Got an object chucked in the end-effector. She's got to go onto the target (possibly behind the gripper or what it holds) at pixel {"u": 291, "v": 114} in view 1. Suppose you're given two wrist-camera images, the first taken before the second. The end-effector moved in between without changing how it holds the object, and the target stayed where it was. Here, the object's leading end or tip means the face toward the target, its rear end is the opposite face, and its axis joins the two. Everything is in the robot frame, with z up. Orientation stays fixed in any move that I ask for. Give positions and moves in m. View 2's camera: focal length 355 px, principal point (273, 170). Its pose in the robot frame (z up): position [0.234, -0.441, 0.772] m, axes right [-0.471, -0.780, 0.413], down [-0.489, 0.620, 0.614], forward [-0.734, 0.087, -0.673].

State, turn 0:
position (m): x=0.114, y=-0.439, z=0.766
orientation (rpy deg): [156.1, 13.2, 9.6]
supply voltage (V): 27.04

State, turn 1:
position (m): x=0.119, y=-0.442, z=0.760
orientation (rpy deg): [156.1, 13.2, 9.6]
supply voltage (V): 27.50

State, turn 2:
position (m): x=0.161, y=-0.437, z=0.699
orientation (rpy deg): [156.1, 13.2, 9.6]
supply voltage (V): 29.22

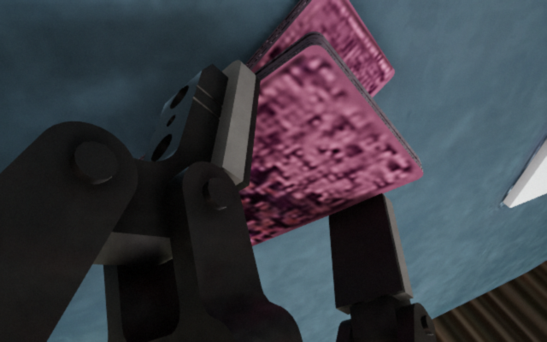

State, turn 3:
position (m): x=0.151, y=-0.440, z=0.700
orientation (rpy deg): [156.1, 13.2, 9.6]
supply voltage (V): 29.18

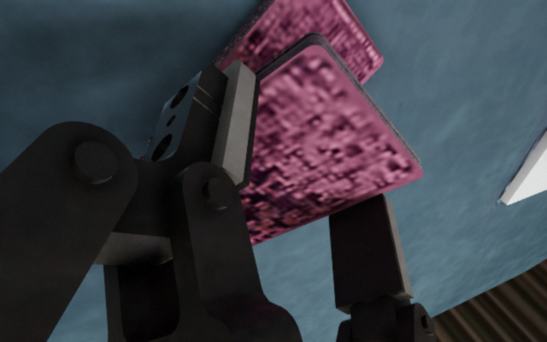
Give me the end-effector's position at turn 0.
x=0.114, y=-0.439, z=0.766
